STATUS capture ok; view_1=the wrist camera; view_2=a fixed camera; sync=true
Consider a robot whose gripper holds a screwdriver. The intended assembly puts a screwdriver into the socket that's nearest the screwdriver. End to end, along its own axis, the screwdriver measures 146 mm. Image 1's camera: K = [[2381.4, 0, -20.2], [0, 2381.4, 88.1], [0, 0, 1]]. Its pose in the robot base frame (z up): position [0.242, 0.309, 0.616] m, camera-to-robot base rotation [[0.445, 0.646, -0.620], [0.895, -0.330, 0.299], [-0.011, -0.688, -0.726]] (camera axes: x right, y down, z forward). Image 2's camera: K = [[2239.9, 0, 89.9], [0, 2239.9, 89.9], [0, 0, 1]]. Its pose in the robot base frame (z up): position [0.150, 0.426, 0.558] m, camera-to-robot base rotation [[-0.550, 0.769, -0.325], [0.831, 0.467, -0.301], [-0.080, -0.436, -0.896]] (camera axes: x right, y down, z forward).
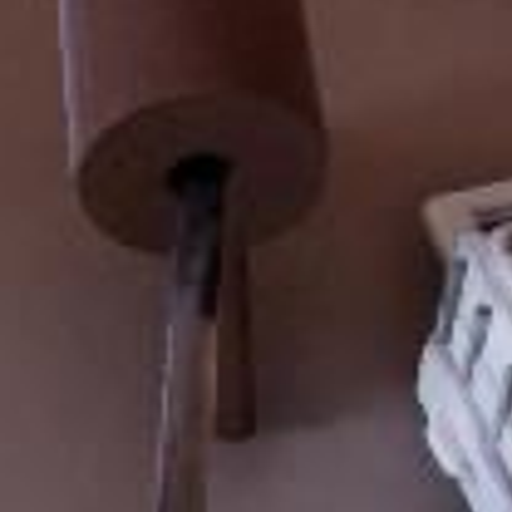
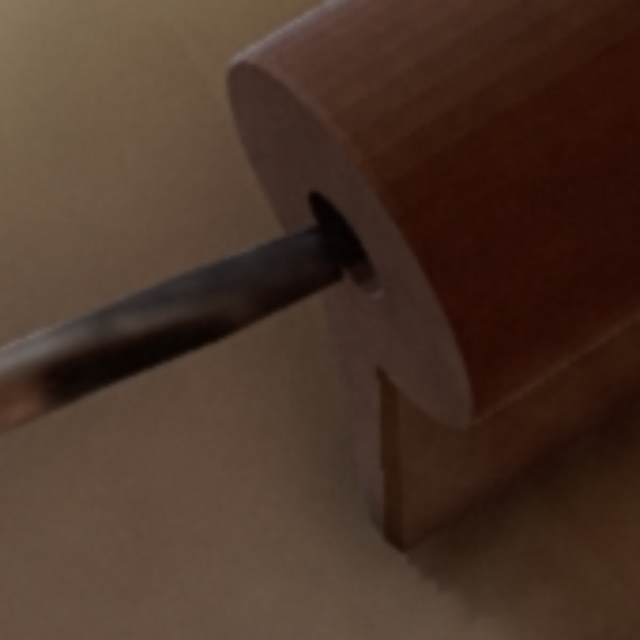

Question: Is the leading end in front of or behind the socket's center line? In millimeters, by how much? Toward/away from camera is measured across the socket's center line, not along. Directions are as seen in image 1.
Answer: in front, 0.4 mm
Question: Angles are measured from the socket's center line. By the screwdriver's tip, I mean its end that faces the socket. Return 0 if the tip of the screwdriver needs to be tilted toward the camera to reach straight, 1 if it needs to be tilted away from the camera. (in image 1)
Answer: 0
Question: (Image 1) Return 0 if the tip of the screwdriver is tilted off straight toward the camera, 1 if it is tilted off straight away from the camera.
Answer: 1
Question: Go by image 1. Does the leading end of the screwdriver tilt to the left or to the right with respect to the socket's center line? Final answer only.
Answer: right
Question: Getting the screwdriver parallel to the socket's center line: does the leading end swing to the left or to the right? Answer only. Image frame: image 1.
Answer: left
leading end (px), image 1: [203, 183]
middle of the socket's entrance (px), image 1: [202, 178]
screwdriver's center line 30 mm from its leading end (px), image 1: [188, 409]
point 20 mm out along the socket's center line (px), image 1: [221, 329]
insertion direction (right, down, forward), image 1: [-0.03, -0.72, 0.69]
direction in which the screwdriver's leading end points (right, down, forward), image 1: [0.11, -0.69, 0.71]
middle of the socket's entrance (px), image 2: [344, 244]
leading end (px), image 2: [331, 251]
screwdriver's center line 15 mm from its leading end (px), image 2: [109, 345]
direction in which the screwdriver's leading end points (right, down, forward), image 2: [0.92, -0.37, 0.14]
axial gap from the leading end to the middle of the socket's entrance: 1.0 mm
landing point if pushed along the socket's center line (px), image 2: [344, 242]
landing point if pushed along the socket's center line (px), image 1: [202, 176]
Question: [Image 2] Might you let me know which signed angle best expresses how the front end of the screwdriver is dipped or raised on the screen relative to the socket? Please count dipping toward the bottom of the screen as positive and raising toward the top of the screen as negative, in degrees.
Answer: +9°
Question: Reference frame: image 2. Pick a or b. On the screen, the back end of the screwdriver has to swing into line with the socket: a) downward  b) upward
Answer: a
